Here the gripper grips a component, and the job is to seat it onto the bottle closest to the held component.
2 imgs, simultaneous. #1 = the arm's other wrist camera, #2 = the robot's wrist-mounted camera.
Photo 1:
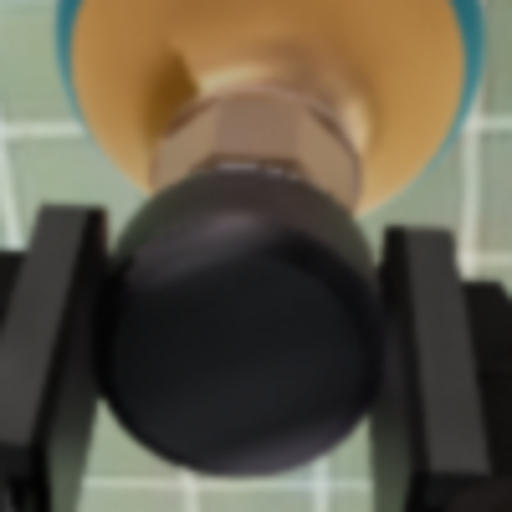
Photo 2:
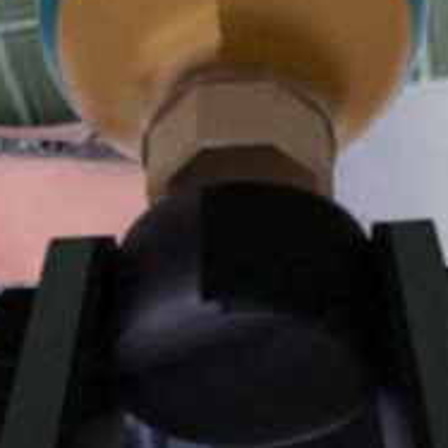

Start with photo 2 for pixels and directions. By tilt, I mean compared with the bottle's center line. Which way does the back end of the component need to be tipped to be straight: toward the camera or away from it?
The back end needs to be tipped toward the camera.
